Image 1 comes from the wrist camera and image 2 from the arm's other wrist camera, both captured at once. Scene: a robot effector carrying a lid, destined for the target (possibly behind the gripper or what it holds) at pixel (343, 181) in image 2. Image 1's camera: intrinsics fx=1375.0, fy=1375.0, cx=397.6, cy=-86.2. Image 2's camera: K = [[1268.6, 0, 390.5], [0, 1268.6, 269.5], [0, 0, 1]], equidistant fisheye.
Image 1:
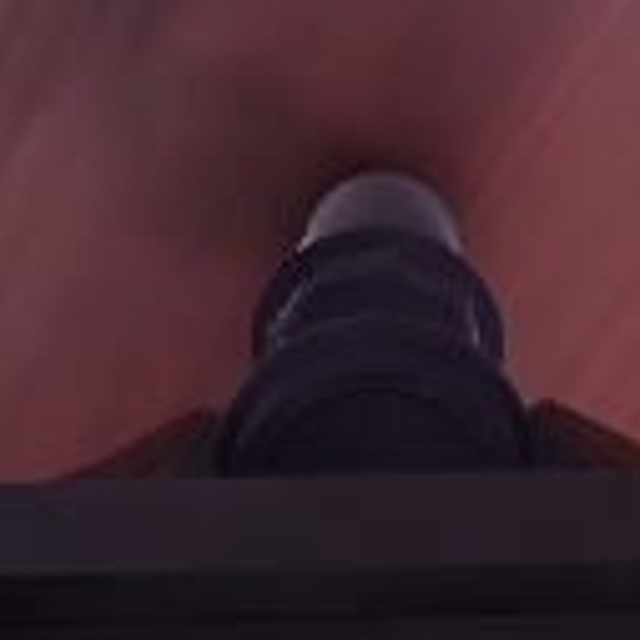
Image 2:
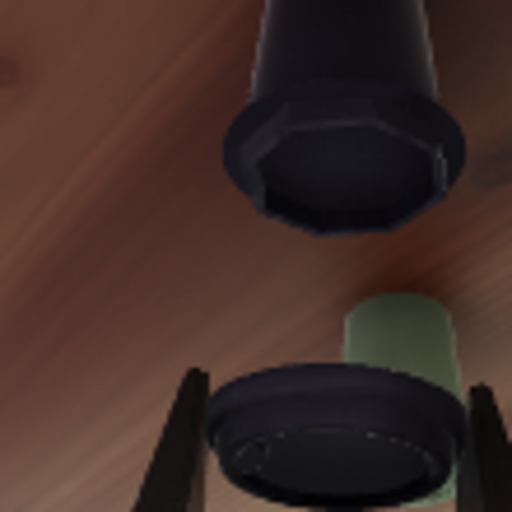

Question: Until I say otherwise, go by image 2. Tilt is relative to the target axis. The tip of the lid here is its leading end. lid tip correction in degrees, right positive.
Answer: -2

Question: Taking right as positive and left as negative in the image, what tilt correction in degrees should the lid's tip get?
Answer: -2°

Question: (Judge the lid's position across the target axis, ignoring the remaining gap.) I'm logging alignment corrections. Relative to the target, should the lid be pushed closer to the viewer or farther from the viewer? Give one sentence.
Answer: It should be pushed closer to the viewer.

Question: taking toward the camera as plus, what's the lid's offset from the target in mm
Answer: -7.1 mm

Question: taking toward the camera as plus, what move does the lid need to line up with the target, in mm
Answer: +7.1 mm

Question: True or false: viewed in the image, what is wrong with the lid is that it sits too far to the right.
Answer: False
